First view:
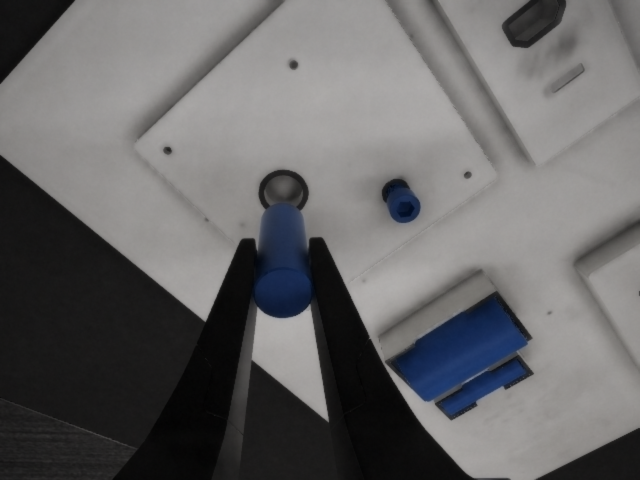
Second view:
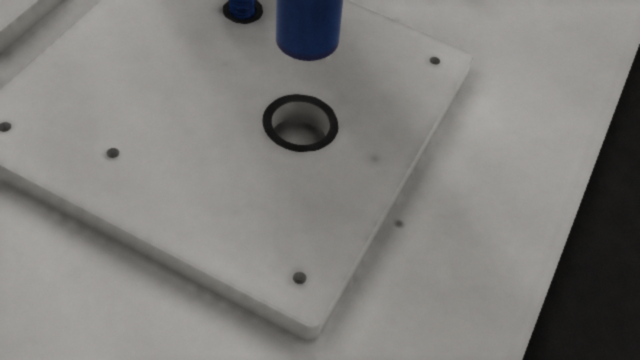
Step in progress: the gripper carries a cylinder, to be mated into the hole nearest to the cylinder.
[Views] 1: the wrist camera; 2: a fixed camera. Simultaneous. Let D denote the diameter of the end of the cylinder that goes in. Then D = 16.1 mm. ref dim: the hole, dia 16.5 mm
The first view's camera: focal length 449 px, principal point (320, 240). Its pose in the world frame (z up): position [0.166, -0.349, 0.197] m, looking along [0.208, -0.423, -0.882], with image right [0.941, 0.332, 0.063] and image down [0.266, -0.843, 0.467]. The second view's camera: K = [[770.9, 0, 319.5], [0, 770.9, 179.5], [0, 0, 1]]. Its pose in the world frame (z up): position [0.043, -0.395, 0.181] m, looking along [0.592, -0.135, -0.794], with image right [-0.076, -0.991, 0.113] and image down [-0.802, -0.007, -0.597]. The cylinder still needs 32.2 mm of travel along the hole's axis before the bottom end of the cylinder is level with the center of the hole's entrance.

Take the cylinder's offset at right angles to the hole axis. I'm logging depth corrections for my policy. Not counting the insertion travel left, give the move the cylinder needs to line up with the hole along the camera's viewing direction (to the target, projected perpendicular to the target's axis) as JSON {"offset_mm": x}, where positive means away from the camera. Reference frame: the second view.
{"offset_mm": 0.8}
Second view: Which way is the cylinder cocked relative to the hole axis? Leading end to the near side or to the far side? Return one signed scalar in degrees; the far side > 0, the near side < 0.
0
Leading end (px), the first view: (282, 222)
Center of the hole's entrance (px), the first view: (283, 193)
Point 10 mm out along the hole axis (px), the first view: (283, 202)
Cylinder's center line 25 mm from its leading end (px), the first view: (283, 252)
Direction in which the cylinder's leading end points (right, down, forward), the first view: [-0.09, -0.41, 0.91]
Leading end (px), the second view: (307, 39)
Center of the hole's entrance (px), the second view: (300, 122)
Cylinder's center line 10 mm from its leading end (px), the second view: (308, 8)
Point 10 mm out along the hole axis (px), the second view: (304, 98)
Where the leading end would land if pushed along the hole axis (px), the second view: (296, 123)
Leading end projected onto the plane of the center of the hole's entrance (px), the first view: (283, 190)
